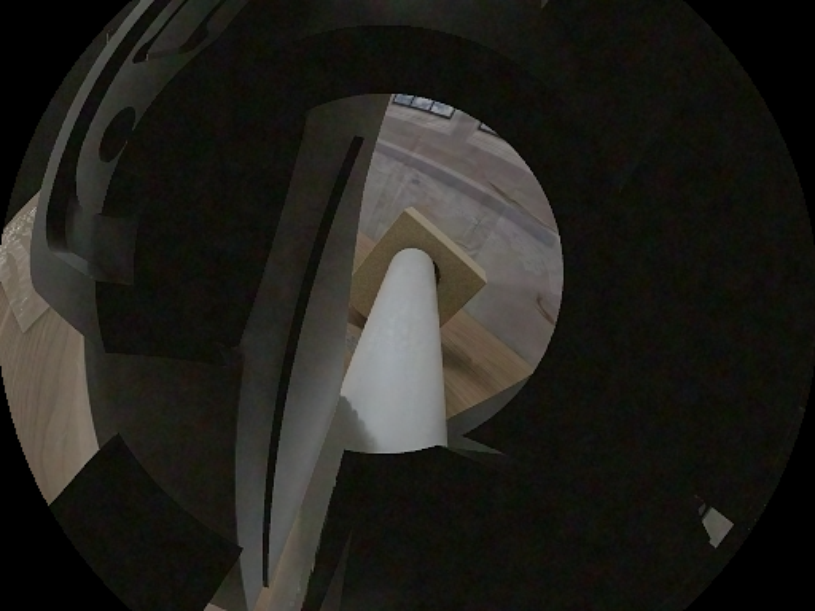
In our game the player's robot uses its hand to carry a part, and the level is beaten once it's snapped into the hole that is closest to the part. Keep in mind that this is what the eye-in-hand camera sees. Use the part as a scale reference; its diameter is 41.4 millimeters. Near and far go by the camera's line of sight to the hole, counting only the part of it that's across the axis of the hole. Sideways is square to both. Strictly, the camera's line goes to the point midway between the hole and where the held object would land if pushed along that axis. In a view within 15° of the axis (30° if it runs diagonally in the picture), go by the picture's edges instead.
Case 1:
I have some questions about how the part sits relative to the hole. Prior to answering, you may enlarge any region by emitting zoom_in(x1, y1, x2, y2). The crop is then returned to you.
zoom_in(320, 180, 500, 360)
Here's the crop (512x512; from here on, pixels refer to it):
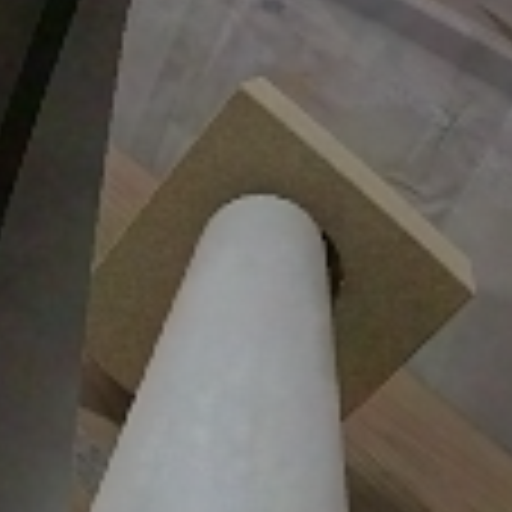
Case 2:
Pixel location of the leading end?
(261, 255)
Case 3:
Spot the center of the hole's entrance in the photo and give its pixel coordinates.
(279, 273)
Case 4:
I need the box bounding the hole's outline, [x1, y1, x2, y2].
[218, 211, 343, 332]
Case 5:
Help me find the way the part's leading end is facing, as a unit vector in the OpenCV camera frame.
[0.06, -0.42, 0.91]
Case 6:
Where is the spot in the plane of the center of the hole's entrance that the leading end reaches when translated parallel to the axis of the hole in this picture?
(267, 247)
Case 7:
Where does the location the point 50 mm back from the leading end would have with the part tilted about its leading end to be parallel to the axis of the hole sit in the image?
(227, 305)
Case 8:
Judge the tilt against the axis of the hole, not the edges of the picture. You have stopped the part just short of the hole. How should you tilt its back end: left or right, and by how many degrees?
Left, 8°
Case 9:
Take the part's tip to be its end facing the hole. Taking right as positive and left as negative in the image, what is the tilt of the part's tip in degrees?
-8°
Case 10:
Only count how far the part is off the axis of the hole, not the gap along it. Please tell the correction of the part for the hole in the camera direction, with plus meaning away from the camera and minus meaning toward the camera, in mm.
+5 mm
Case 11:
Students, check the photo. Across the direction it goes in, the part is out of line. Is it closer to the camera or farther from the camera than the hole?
Closer
